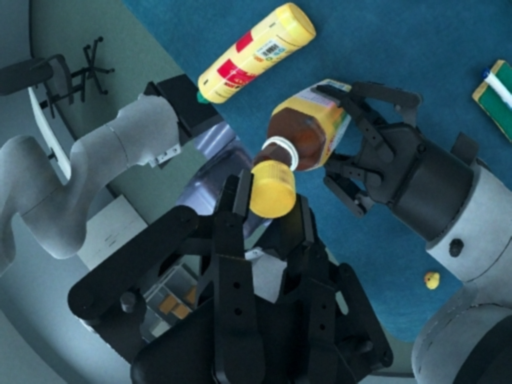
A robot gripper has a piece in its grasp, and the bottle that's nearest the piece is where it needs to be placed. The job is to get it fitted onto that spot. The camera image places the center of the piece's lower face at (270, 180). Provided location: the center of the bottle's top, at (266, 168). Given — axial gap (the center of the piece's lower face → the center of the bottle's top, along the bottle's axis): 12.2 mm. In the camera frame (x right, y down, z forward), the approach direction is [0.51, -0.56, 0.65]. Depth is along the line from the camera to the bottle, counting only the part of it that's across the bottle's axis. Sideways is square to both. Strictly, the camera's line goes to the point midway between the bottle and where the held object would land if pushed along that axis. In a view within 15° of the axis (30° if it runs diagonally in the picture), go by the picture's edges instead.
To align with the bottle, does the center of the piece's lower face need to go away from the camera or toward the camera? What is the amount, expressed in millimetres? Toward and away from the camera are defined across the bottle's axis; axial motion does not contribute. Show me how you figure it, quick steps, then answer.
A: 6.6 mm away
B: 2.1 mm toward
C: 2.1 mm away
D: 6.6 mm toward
Leading end at (270, 180), bottle at (266, 168)
Gap along the axis ≈ 12.2 mm
Pushed straight on, it lands at (279, 170)
Its miss has a component of 7.2 px toward the camera
Scale that way ≈ 1.09 px/mm
Offset = 7.2 / 1.09 = 6.6 mm
So: A

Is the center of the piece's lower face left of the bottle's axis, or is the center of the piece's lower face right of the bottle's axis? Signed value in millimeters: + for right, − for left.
7.2

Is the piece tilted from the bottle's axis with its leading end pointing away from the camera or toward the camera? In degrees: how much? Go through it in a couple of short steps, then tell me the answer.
Leading end at (270, 180)
10 mm back along its center line: (270, 190)
If it were straight, that would be at (262, 189)
The difference has a component of 3.0 px toward the camera
At about 1.14 px/mm, that's 3.0 / 1.14 = 2.6 mm
Its rear end leans asin(2.6 / 10) = 15° that way, so its leading end points away from the camera
So: Away, 15°

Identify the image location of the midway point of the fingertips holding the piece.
(267, 200)

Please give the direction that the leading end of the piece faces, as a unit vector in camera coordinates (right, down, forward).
[0.07, -0.63, 0.78]
